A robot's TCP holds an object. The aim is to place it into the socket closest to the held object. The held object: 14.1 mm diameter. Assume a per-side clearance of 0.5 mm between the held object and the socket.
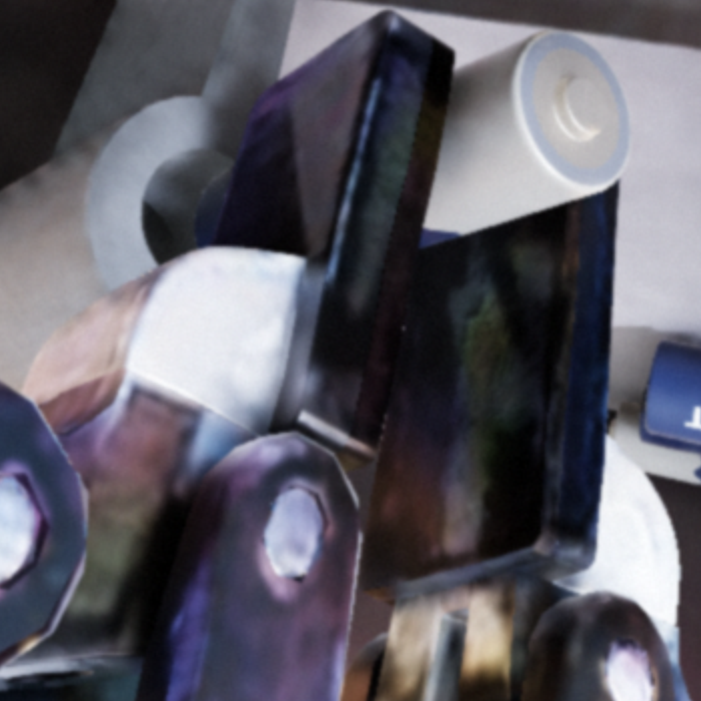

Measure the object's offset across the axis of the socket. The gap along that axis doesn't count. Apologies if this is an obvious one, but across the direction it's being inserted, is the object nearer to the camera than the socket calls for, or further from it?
further

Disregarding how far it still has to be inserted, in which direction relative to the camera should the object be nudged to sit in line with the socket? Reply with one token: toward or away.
toward

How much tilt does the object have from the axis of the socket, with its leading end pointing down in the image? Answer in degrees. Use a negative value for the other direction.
-1

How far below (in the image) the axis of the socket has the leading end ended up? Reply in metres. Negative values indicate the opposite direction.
0.003

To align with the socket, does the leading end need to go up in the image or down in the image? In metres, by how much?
0.003 m up
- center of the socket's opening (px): [205, 218]
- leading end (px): [249, 231]
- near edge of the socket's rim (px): [146, 244]
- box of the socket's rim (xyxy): [141, 148, 265, 291]

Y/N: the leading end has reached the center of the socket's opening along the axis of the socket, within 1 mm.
yes
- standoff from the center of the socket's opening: 0.001 m
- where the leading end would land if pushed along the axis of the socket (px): [244, 233]
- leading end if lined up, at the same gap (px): [210, 216]
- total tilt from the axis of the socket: 1 degree
